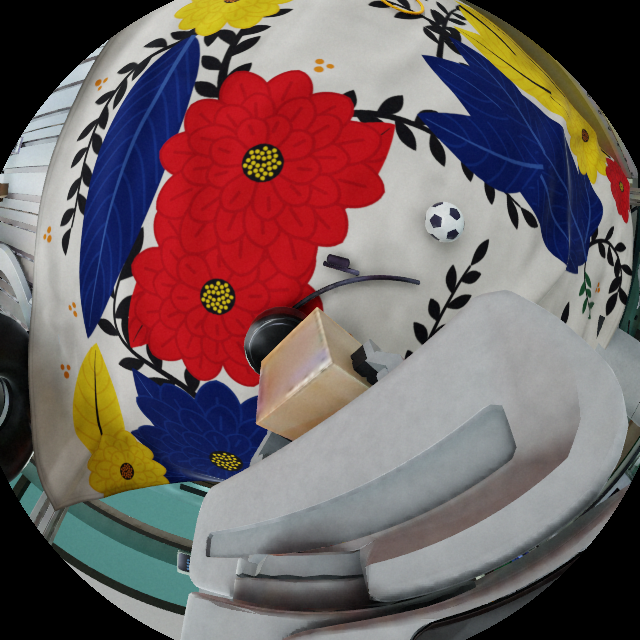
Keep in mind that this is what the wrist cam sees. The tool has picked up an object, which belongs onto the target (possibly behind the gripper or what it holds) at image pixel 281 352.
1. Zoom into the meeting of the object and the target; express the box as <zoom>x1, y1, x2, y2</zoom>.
<zoom>170, 240, 410, 480</zoom>
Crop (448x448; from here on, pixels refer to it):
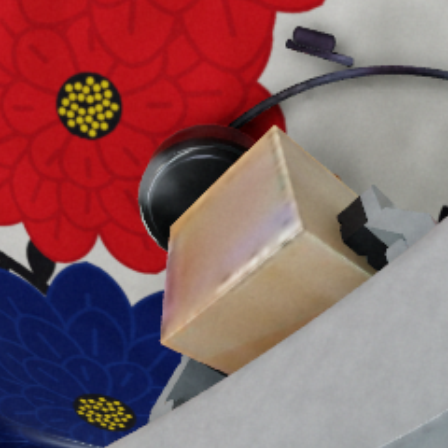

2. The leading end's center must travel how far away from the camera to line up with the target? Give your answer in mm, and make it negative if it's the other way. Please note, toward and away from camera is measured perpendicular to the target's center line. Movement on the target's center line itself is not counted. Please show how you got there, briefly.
Leading end at (275, 219), target at (207, 210)
Gap along the axis ≈ 11.7 mm
Pushed straight on, it lands at (272, 205)
Its miss has a component of 3.0 px toward the camera
Scale that way ≈ 2.11 px/mm
Offset = 3.0 / 2.11 = 1.4 mm
Final answer: 1.4

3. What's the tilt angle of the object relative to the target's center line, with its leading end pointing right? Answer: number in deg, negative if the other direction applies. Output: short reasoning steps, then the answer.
Leading end at (275, 219)
50 mm back along its center line: (294, 316)
If it were straight, that would be at (289, 300)
The difference has a component of 5.9 px right
At about 3.26 px/mm, that's 5.9 / 3.26 = 1.8 mm
Its rear end leans asin(1.8 / 50) = 2° that way, so its leading end points left
Final answer: -2

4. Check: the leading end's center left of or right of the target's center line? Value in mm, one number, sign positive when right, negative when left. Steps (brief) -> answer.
Leading end at (275, 219), target at (207, 210)
Gap along the axis ≈ 11.7 mm
Pushed straight on, it lands at (272, 205)
Its miss has a component of 65.6 px right
Scale that way ≈ 2.4 px/mm
Offset = 65.6 / 2.4 = 27.3 mm
Final answer: 27.3

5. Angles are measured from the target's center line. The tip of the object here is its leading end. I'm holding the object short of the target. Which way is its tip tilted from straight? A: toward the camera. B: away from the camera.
A

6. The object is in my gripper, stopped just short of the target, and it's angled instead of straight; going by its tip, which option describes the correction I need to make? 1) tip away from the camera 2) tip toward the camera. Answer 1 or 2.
1

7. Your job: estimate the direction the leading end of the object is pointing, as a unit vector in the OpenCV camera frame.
[-0.13, -0.48, 0.87]
